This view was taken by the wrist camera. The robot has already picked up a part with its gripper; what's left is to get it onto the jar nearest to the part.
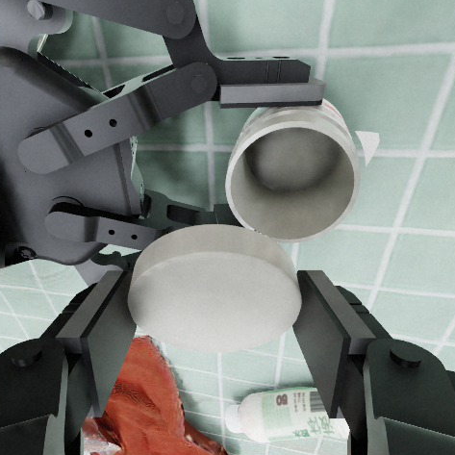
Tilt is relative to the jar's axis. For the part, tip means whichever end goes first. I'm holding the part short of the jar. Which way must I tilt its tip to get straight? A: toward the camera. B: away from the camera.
B

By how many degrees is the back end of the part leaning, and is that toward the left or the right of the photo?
12°, toward the right.

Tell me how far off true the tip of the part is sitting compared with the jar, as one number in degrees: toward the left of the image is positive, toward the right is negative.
12°

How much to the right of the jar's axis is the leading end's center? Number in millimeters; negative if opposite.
-18.8

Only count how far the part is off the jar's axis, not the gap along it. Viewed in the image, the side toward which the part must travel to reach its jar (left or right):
Right

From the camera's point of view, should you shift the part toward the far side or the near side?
The near side

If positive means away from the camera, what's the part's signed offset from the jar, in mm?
+23.8 mm
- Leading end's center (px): (214, 284)
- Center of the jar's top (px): (289, 189)
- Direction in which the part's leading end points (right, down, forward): [0.01, -0.73, 0.69]
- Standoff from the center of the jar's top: 30.5 mm
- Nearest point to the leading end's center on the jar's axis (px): (287, 235)
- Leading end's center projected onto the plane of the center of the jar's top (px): (229, 235)
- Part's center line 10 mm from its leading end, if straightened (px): (207, 305)
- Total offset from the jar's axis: 30.3 mm
